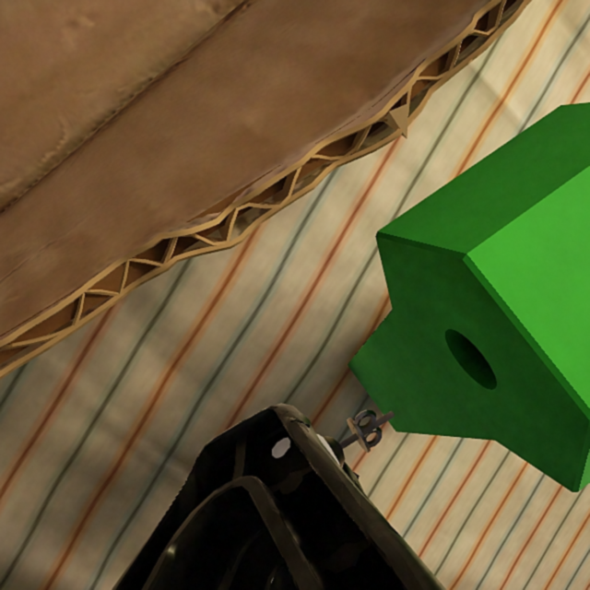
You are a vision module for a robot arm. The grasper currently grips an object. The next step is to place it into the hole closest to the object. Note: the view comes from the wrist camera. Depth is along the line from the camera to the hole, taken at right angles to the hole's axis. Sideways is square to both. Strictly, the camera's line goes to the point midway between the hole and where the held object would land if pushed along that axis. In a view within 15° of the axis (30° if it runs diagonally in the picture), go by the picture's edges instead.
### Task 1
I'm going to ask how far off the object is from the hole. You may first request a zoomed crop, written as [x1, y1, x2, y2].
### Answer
[250, 280, 540, 570]
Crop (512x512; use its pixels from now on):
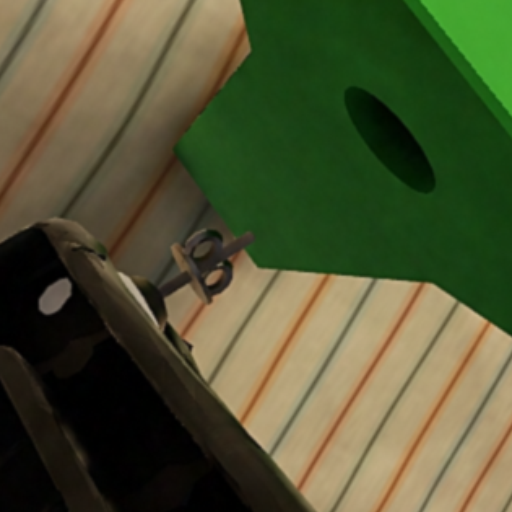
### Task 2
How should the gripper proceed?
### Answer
Swing the object's back end 5° down in the image, pivoting on its leading end. Shift the object 3.9 mm toward the camera. Then push it straight in.
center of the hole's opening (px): (388, 139)
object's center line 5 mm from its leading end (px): (195, 271)
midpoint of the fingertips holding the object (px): (45, 319)
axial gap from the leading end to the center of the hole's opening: 10.8 mm
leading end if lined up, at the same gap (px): (265, 232)
